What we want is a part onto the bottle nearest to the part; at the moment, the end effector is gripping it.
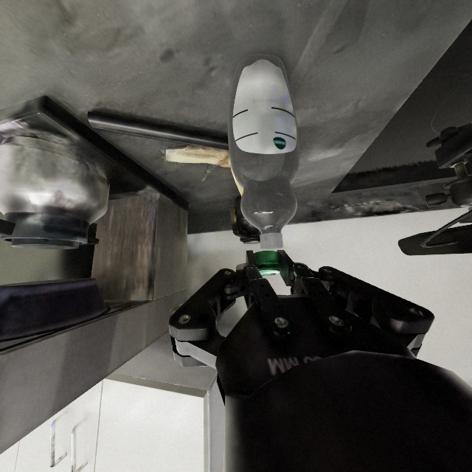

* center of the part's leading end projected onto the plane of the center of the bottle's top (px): (264, 249)
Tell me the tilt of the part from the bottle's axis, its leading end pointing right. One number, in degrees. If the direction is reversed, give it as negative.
-3
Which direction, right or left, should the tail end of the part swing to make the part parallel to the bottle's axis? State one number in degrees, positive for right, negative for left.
-3
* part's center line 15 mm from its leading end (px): (266, 268)
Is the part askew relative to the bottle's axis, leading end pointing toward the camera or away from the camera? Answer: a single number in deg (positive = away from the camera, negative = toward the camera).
17
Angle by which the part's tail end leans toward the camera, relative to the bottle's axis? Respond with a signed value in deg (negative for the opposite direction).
17
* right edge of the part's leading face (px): (278, 253)
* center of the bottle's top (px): (272, 248)
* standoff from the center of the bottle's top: 7 mm
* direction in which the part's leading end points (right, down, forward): [-0.03, -0.89, 0.45]
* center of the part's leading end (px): (264, 255)
